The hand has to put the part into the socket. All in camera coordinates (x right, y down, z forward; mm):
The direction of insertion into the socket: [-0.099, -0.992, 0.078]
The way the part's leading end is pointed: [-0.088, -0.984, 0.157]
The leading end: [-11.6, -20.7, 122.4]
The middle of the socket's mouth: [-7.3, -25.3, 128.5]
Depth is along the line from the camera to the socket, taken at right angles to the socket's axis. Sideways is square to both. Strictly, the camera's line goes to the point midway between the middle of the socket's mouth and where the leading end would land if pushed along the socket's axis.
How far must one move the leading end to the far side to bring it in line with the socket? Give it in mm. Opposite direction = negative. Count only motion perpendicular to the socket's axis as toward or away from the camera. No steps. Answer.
5.5
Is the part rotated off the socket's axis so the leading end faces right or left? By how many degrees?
right, 1°
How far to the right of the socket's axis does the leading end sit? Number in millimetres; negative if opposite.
-5.0
